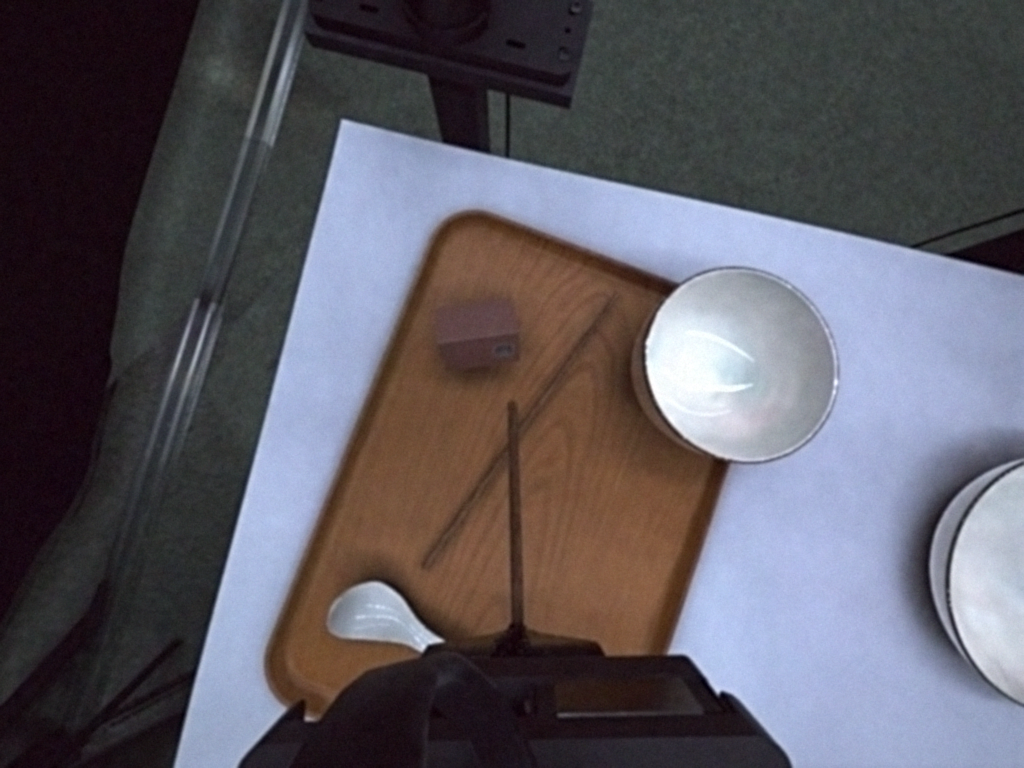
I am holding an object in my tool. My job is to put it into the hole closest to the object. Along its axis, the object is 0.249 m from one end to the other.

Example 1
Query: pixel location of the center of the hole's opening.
[503, 350]

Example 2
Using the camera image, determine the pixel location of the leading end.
[512, 403]

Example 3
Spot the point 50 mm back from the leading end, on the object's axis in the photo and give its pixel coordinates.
[514, 485]

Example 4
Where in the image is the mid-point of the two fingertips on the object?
[518, 645]

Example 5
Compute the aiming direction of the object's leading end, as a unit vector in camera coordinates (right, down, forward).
[-0.02, -0.85, 0.53]

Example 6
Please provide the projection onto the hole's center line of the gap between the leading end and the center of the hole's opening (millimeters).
35.1 mm

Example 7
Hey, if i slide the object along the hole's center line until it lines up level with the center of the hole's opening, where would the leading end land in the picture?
[503, 355]

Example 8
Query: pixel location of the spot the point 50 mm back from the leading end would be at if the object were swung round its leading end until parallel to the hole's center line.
[526, 485]

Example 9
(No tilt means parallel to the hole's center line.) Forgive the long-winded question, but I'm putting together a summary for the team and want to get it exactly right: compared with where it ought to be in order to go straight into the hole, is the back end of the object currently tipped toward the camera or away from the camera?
Toward

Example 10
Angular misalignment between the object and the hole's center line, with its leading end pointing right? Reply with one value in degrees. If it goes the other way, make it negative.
+8

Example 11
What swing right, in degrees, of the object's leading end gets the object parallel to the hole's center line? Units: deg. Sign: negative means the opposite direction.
-8

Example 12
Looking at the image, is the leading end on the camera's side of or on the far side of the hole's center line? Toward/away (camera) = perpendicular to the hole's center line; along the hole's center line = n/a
far side

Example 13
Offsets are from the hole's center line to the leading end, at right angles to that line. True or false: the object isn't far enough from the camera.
False
